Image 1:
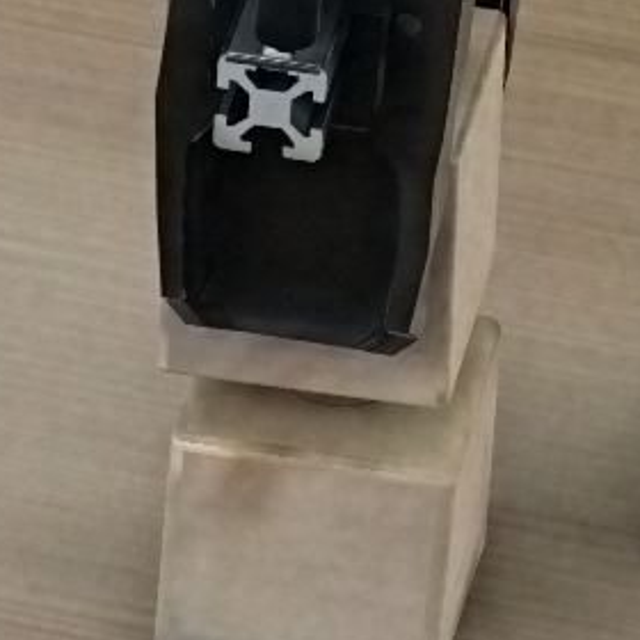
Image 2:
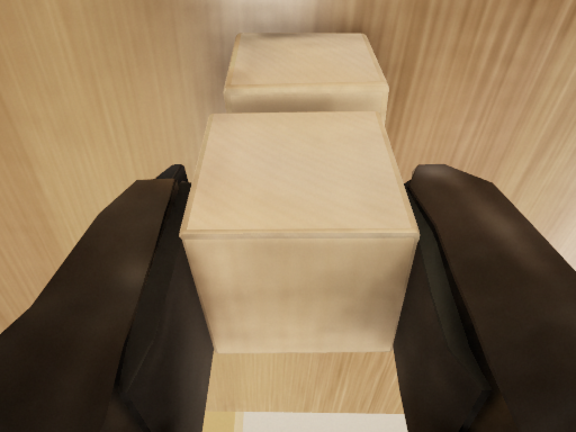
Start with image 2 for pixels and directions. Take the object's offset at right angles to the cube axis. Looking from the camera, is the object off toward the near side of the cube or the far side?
Far side

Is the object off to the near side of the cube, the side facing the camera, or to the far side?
far

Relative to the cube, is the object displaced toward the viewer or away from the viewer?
Away from the viewer

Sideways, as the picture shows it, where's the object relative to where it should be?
Too far left
